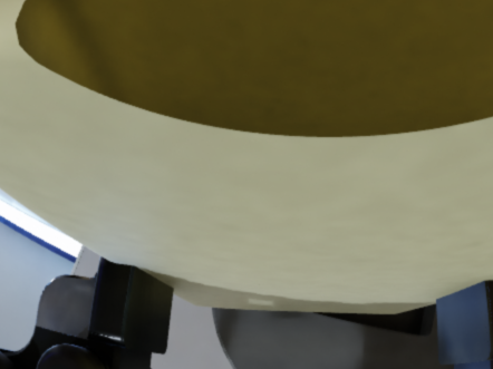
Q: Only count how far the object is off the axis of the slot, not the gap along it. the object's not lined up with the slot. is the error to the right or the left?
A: to the left

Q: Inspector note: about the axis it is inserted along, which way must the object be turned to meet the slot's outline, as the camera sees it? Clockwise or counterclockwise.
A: clockwise

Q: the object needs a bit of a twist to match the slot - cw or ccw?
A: cw

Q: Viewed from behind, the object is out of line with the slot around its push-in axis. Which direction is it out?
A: Counterclockwise

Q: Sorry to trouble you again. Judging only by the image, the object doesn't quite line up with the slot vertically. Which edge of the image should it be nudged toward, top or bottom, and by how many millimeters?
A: Top, 2 mm

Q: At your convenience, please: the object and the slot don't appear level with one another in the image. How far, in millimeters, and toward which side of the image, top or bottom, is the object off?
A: Toward the bottom, 2 mm
